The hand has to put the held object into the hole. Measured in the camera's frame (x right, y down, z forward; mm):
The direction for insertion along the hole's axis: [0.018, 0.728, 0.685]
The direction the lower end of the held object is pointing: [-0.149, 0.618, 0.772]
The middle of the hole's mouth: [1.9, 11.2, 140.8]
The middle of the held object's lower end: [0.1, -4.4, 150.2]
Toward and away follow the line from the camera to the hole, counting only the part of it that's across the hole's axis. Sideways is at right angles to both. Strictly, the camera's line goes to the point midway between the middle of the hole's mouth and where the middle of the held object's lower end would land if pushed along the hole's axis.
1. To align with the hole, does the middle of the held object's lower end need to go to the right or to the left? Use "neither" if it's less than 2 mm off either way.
neither
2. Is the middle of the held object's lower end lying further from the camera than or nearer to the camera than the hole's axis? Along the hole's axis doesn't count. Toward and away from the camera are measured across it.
Further
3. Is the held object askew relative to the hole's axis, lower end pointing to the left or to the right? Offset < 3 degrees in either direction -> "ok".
Left
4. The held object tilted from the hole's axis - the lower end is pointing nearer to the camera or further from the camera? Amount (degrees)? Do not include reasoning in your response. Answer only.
Further, 8 degrees
